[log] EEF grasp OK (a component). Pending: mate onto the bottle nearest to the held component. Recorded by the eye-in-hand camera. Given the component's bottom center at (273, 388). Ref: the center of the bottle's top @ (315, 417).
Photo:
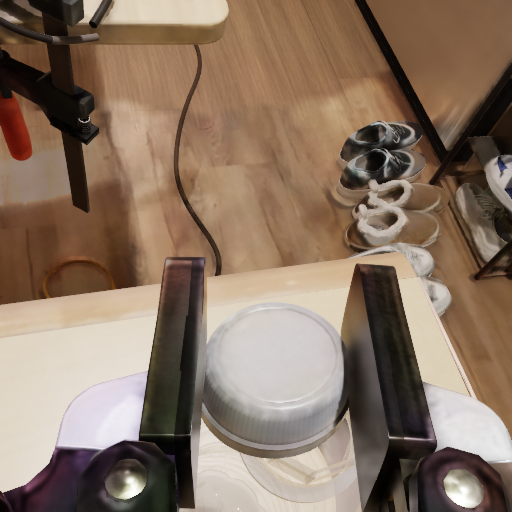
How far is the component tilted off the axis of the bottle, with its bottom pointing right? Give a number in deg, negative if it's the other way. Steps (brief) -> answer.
Bottom at (273, 388)
10 mm back along its center line: (276, 356)
If it were straight, that would be at (285, 369)
The difference has a component of 7.7 px left
At about 5.4 px/mm, that's 7.7 / 5.4 = 1.4 mm
Its tail end leans asin(1.4 / 10) = 8° that way, so its bottom points right
Final answer: 8

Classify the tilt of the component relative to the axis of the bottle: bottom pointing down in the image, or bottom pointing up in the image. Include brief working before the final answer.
Bottom at (273, 388)
10 mm back along its center line: (276, 356)
If it were straight, that would be at (285, 369)
The difference has a component of 12.3 px up in the image
At about 5.21 px/mm, that's 12.3 / 5.21 = 2.4 mm
Its tail end leans asin(2.4 / 10) = 14° that way, so its bottom points down in the image
Final answer: Down

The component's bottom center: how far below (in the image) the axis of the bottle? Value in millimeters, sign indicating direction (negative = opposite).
-0.4

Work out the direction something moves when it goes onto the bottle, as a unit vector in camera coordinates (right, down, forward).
[-0.19, 0.53, 0.83]

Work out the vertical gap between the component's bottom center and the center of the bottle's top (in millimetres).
15.5

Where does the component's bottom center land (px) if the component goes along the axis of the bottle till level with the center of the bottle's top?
(257, 412)
